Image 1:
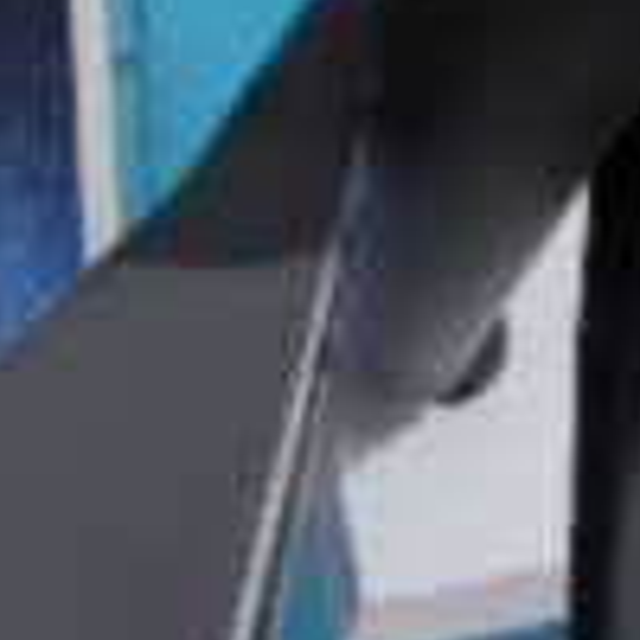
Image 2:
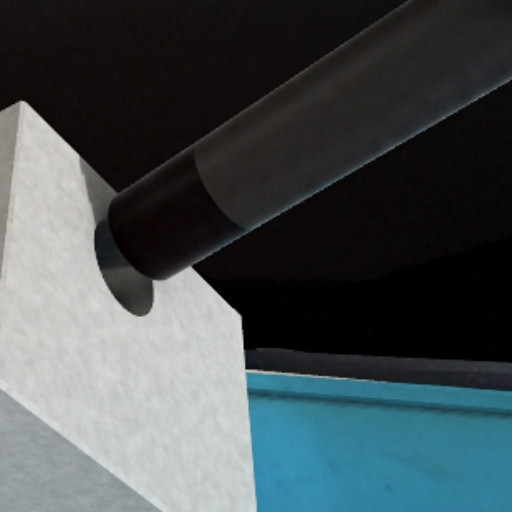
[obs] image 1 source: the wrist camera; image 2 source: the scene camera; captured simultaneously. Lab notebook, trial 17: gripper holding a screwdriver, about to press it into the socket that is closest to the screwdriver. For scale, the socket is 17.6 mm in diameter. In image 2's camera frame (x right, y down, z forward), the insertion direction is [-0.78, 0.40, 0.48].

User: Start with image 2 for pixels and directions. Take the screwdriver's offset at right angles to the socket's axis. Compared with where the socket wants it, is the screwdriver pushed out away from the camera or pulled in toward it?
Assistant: Pushed out
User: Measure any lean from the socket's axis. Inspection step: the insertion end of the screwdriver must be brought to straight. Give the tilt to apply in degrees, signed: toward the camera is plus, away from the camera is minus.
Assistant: 3°
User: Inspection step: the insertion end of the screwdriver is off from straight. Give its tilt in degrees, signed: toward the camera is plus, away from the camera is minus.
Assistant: -3°
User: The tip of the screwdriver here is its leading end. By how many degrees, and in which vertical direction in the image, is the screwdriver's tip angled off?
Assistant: 7° down
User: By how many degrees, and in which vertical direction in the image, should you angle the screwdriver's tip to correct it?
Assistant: 7° up
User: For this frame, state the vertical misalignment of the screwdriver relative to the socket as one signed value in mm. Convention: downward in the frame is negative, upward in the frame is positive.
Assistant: +3.3 mm
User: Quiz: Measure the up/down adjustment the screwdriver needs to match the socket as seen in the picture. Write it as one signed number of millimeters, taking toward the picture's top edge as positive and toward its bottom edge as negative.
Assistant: -3.3 mm
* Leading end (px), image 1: [404, 335]
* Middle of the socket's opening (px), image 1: [437, 335]
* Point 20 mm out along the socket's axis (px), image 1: [458, 273]
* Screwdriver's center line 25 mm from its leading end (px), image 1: [423, 285]
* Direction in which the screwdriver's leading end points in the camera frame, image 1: [-0.06, 0.38, 0.92]
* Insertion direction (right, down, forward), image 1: [-0.08, 0.50, 0.86]
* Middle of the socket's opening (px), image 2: [124, 266]
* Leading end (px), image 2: [137, 239]
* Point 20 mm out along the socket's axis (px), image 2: [228, 221]
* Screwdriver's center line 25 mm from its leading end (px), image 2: [256, 165]
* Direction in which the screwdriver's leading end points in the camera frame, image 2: [-0.70, 0.50, 0.51]
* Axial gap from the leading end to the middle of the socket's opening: 2.8 mm
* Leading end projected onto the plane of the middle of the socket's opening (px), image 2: [124, 245]
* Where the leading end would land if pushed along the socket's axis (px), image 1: [402, 343]
